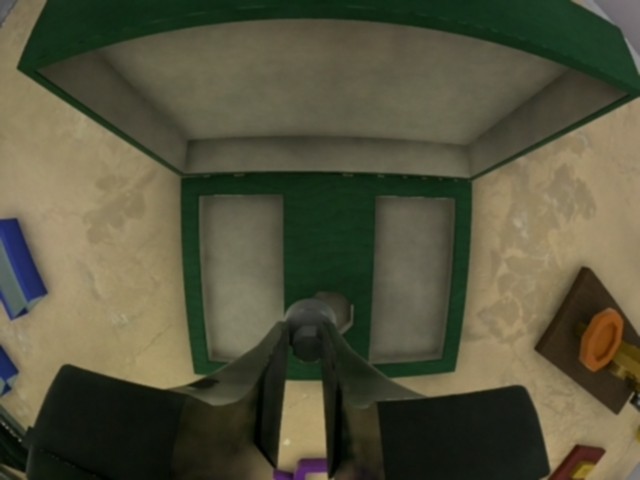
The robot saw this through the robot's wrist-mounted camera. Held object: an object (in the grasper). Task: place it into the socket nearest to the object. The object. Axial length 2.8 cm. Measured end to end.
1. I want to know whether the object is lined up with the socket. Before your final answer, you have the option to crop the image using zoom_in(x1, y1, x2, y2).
zoom_in(250, 250, 390, 390)
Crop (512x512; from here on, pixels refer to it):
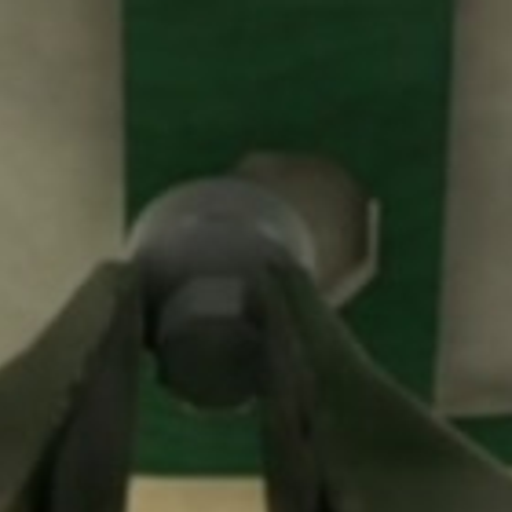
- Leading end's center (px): (220, 259)
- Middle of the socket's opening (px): (285, 242)
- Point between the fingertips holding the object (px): (218, 249)
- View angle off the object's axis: 28.1°
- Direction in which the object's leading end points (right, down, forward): [-0.01, -0.23, 0.97]
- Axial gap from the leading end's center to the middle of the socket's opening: 21 mm
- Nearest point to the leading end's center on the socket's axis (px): (293, 293)
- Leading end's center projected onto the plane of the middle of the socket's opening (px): (220, 211)

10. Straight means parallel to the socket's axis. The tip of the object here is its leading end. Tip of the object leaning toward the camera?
Yes

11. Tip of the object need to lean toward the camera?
No

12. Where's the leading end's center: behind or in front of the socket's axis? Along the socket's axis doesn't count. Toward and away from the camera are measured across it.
In front
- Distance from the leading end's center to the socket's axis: 11 mm
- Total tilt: 7.3°
